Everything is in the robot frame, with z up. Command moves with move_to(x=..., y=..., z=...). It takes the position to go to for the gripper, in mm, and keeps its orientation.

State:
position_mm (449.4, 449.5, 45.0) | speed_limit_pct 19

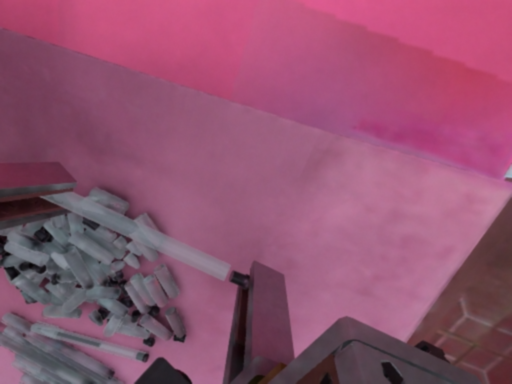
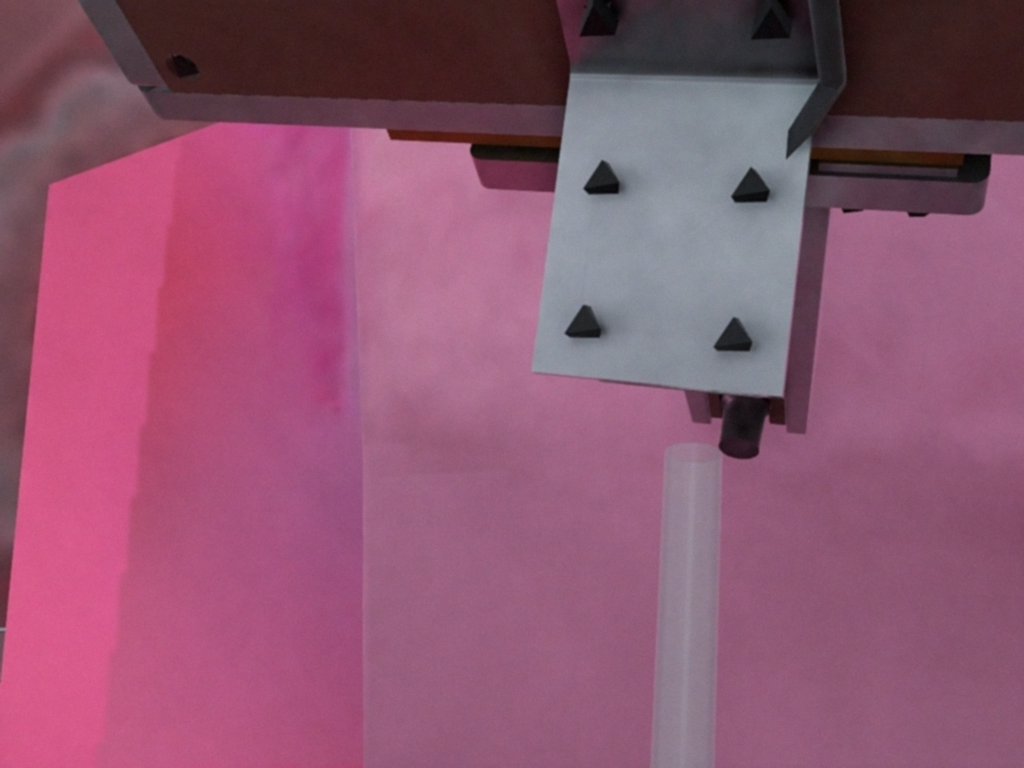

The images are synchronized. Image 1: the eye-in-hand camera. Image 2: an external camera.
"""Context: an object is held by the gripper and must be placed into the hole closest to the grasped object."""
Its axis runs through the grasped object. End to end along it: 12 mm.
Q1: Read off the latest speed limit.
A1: 19%

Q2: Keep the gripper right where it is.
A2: move_to(x=449.4, y=449.5, z=45.0)
